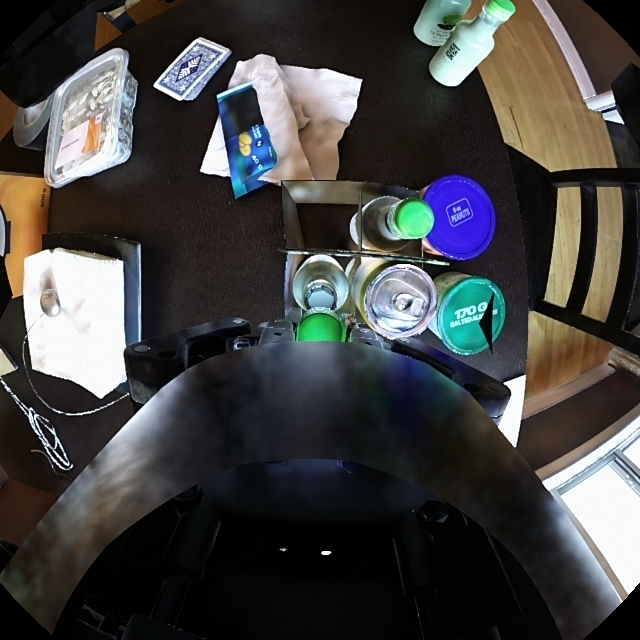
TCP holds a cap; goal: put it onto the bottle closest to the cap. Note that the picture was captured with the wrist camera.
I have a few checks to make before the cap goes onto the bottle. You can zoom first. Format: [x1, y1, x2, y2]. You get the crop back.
[270, 260, 380, 370]
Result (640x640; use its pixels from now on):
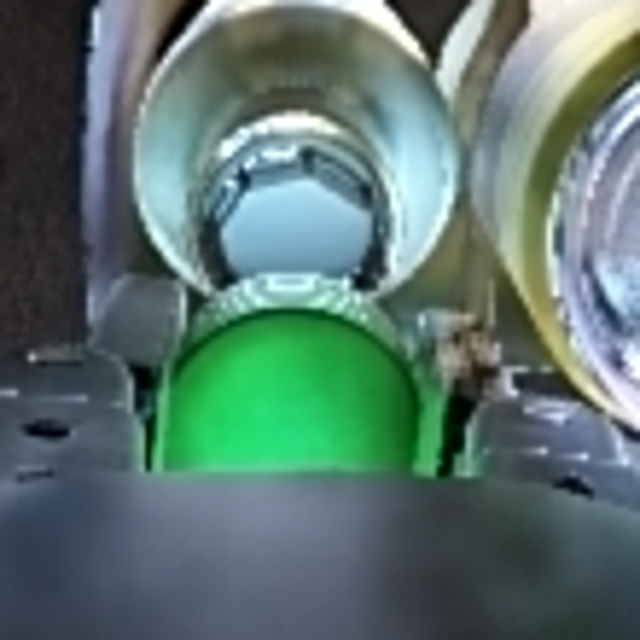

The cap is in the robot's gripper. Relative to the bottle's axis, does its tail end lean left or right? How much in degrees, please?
Right, 0.4 degrees

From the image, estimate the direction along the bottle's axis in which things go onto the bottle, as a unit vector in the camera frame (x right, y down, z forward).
[0.01, -0.27, 0.96]

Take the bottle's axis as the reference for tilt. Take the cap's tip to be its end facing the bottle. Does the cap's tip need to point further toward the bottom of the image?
No

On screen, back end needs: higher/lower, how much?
Lower, 3.3°

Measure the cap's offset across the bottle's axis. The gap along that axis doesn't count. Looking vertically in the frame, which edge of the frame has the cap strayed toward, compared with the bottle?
The bottom edge

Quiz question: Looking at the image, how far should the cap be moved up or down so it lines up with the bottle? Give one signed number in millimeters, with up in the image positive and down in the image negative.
+12.8 mm

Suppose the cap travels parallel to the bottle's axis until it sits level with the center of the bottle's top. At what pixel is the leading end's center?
(290, 376)

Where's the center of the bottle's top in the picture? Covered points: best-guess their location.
(295, 260)

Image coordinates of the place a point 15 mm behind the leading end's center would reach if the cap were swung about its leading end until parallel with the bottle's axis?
(289, 439)

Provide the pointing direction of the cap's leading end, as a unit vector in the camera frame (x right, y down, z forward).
[0.00, -0.21, 0.98]

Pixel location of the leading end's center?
(290, 393)
